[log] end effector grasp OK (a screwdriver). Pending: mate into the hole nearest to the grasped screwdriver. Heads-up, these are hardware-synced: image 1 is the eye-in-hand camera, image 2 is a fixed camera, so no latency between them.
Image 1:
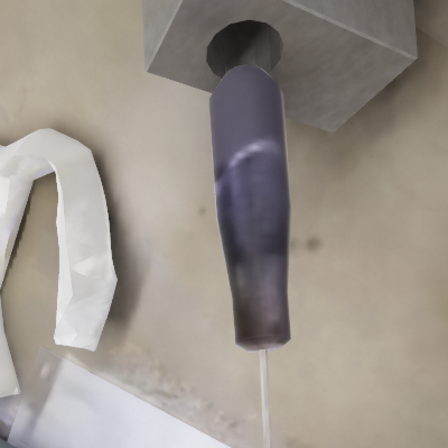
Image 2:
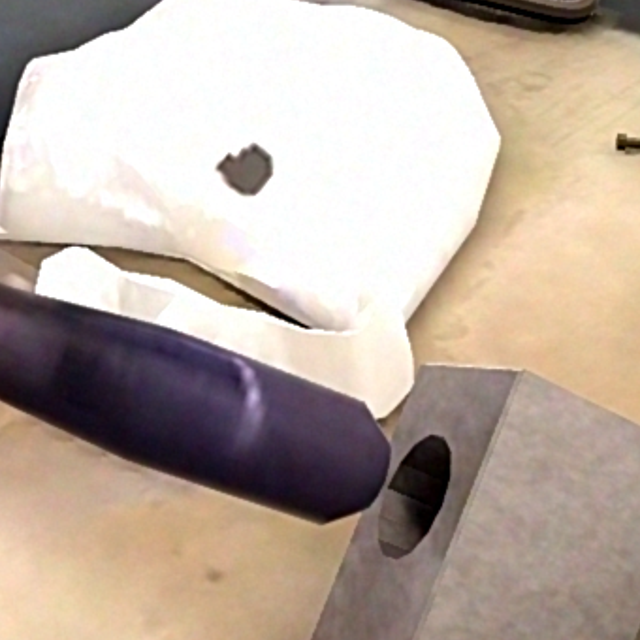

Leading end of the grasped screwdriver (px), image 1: (243, 80)
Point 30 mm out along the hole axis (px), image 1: (251, 188)
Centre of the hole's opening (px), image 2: (413, 496)
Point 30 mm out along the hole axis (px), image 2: (192, 404)

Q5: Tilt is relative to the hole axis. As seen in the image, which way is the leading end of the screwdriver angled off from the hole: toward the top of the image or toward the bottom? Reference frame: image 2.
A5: top

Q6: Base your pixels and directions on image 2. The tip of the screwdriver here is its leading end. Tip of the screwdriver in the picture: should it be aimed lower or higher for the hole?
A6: lower
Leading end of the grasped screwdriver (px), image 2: (372, 474)

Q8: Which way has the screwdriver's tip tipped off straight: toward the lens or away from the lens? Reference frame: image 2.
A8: Toward the lens, by 2°.

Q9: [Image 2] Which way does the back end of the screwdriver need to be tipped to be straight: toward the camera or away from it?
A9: The back end needs to be tipped toward the camera.
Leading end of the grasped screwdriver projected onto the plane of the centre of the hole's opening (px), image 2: (414, 492)
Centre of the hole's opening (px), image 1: (244, 53)
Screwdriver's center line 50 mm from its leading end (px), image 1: (260, 314)
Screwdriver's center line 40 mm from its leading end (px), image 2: (50, 358)
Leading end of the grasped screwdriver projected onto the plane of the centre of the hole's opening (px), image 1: (242, 52)

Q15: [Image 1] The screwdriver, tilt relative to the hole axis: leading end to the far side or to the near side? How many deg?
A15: Near side, 3°

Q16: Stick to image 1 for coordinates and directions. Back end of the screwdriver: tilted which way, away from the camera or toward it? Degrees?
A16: Away from the camera, 3°
